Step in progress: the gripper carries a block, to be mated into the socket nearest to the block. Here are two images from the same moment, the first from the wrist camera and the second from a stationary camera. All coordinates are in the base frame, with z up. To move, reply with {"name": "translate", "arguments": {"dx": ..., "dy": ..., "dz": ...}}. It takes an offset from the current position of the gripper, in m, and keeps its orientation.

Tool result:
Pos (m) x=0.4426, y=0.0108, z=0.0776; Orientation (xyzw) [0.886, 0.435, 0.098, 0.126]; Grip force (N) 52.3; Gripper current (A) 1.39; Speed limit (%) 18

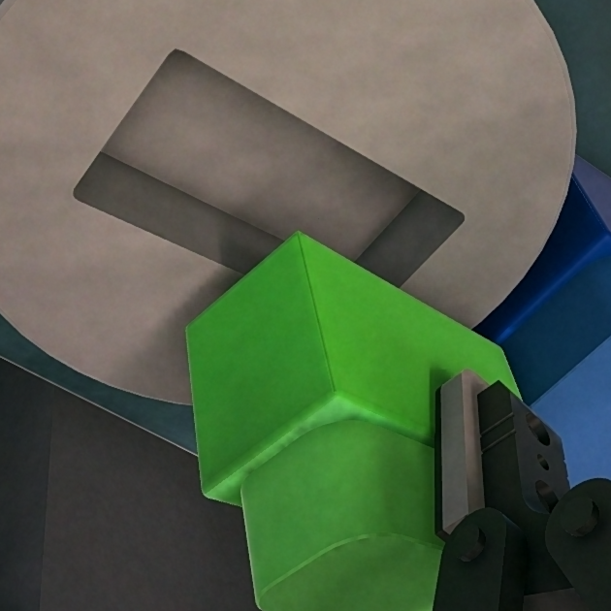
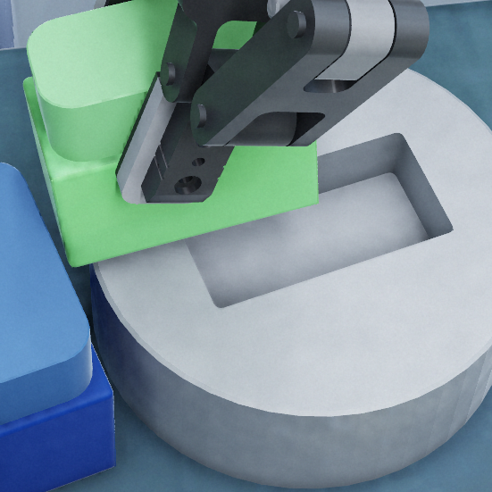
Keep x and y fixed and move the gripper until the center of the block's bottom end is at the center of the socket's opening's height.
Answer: {"name": "translate", "arguments": {"dx": 0.0000, "dy": 0.0000, "dz": -0.0055}}
